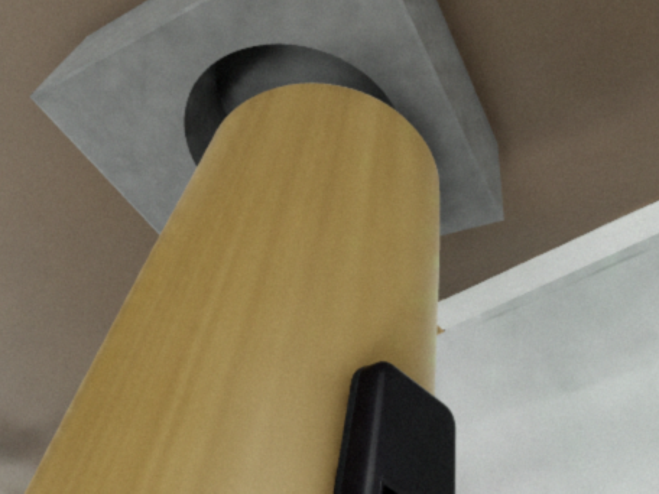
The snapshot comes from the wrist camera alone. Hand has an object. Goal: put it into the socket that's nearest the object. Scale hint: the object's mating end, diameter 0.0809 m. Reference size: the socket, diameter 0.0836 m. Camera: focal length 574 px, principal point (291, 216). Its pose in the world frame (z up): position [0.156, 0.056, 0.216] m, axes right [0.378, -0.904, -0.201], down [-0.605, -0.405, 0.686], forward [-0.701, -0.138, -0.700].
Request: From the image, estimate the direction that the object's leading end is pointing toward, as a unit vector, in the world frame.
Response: [-0.05, -0.01, -1.00]

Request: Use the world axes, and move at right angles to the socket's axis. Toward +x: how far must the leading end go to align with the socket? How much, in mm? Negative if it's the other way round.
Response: -3.4

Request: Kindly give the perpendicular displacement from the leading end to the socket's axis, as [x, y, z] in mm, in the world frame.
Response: [-3.4, 13.2, 0.0]

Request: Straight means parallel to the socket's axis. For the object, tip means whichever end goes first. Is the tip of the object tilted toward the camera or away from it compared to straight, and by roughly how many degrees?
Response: Away from the camera, 3°
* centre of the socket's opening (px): (291, 149)
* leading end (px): (320, 184)
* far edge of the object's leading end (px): (296, 258)
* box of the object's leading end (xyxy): [213, 80, 437, 264]
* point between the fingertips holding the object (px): (383, 400)
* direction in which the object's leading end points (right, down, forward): [0.19, -0.65, 0.74]
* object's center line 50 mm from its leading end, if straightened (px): (291, 295)
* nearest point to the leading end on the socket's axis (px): (282, 174)
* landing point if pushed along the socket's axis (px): (327, 158)
